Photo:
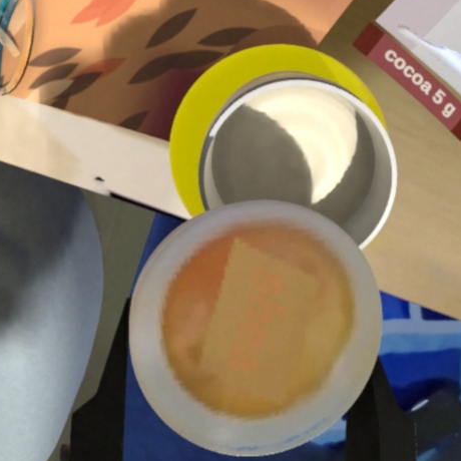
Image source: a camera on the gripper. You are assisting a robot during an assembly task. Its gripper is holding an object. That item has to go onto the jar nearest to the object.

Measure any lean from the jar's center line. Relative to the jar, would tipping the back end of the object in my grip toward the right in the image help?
No

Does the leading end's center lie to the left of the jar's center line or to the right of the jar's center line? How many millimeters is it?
Left, 17.3 mm

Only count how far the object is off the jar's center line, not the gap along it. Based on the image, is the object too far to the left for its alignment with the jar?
Yes

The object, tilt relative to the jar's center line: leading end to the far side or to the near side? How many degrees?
Far side, 19°

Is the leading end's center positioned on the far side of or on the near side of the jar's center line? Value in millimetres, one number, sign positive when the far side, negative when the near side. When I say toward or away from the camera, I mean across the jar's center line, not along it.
33.5

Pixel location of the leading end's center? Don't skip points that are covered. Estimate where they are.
(250, 324)

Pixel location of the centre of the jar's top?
(299, 181)

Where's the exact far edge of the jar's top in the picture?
(304, 273)

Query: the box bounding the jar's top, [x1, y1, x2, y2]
[199, 81, 395, 272]

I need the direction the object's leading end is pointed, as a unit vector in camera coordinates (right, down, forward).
[-0.18, -0.07, 0.98]

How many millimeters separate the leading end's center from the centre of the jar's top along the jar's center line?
25.4 mm

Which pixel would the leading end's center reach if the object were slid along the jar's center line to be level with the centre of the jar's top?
(252, 283)
